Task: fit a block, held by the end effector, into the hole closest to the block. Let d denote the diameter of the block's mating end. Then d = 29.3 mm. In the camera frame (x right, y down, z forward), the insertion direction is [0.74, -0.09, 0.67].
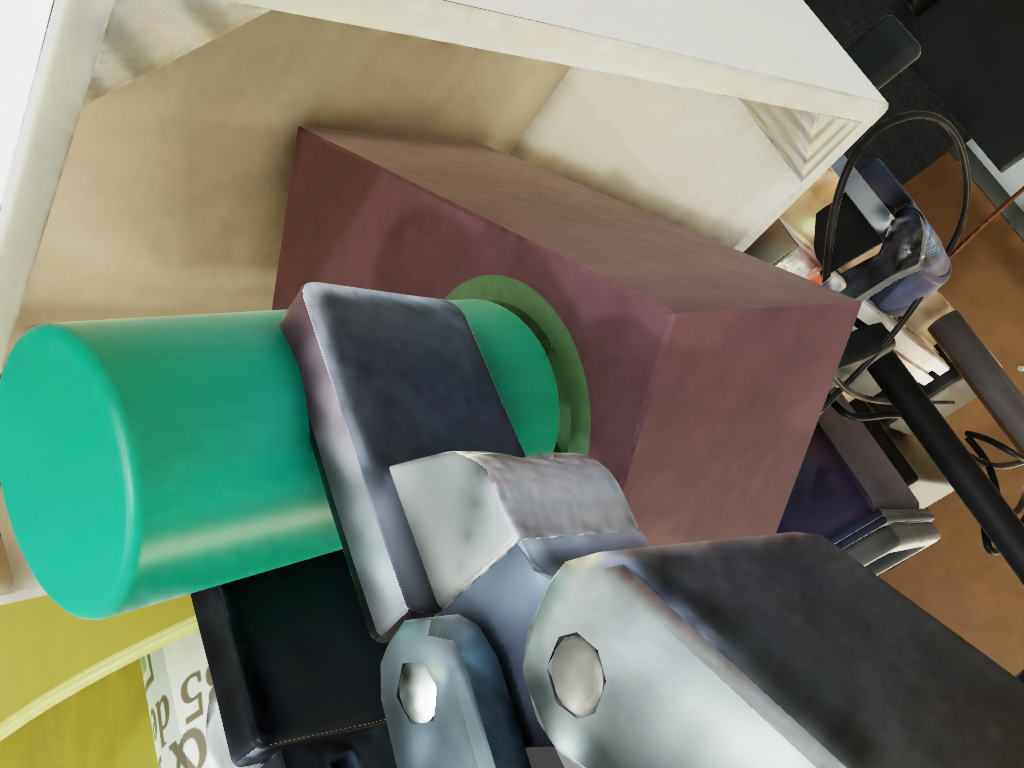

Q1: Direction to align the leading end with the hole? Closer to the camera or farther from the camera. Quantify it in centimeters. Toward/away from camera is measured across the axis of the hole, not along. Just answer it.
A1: Farther, 0.94 cm
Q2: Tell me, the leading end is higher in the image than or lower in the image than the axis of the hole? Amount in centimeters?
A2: Higher, 0.16 cm
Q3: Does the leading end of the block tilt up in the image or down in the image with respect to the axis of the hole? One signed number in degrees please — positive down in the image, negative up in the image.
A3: -2.8
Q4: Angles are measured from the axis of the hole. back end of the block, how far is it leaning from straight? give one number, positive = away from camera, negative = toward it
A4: -6.3°
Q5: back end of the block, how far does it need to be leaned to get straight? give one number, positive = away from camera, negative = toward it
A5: +6.3°
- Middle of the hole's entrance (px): (493, 410)
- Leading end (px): (483, 400)
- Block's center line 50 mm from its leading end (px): (156, 465)
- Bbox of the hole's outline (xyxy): [428, 301, 570, 518]
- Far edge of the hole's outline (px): (428, 418)
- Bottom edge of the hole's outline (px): (507, 518)
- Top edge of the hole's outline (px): (479, 301)
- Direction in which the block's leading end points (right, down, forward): [0.66, -0.12, 0.74]
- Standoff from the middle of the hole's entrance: 0.97 cm
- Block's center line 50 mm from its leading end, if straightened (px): (130, 445)
